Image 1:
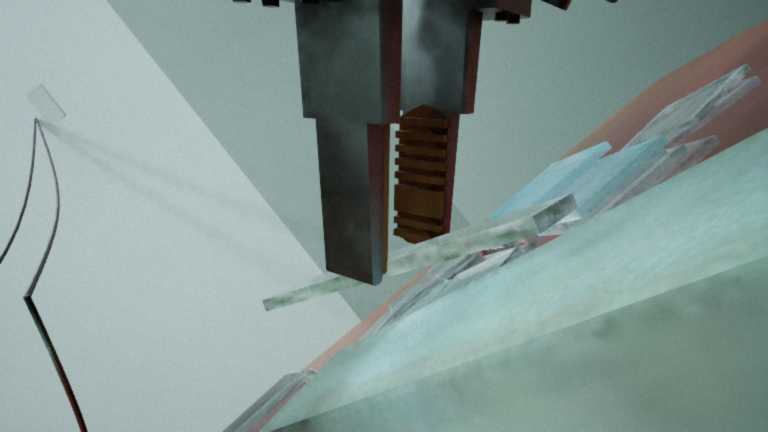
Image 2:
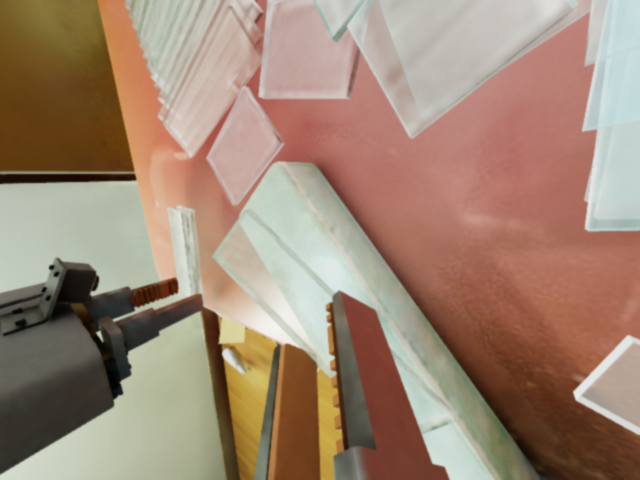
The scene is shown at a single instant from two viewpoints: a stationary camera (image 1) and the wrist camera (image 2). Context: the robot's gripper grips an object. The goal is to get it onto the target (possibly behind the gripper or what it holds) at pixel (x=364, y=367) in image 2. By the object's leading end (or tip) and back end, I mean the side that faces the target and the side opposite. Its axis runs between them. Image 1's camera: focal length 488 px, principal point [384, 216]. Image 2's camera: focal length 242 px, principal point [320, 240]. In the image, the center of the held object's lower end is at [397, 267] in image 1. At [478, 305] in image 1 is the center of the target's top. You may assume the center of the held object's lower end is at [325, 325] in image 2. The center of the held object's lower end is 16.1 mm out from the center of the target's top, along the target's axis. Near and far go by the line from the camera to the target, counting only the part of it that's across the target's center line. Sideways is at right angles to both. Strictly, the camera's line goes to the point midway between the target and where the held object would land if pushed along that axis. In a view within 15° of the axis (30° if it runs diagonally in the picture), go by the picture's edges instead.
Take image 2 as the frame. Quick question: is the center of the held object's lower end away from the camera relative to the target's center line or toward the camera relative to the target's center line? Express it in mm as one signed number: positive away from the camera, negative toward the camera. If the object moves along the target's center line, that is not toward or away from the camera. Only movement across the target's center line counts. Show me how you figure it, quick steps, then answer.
Image 2: leading end at [325, 325], target at [364, 367]
Image 1: leading end at [397, 267], target at [478, 305]
Let g be the gap along the axis, d the offset away from image 2's camera, and s the offset to the right in image 2
s ≈ -20.9 mm
In image 2 it looks -1.6 mm out along the axis: 0.74 g + 0.67 d + 0.08 s = -1.6
In image 1 it looks 21.7 mm out along the axis: 0.97 g - 0.22 d - 0.11 s = 21.7
Solving: g = 16.0 mm, d = -17.6 mm
Answer: -17.6

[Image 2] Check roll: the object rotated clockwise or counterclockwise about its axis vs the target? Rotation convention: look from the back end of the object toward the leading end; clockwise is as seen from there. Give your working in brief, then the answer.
Across its leading end, its midline runs from [233, 232] to [422, 423]
Matched to the target, that would run from [240, 224] to [411, 427]
So it's rolled about 6° counterclockwise
Answer: counterclockwise

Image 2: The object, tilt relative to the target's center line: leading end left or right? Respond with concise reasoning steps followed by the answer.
Leading end at [325, 325]
10 mm back along its center line: [316, 343]
If it were straight, that would be at [308, 340]
The difference has a component of 8.3 px right
At about 3.14 px/mm, that's 8.3 / 3.14 = 2.6 mm
Its back end leans asin(2.6 / 10) = 15° that way, so its leading end points left
Answer: left

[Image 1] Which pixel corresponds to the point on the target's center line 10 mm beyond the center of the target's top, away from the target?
[450, 271]

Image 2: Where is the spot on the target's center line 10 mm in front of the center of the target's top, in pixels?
[352, 383]

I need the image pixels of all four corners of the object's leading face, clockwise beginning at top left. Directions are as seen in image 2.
[250, 208], [452, 410], [396, 435], [218, 253]

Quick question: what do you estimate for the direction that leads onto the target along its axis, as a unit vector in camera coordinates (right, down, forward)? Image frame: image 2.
[0.59, -0.22, 0.77]

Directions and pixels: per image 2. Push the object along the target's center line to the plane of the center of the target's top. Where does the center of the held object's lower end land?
[347, 306]

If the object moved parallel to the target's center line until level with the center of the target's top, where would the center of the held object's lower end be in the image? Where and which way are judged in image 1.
[433, 312]
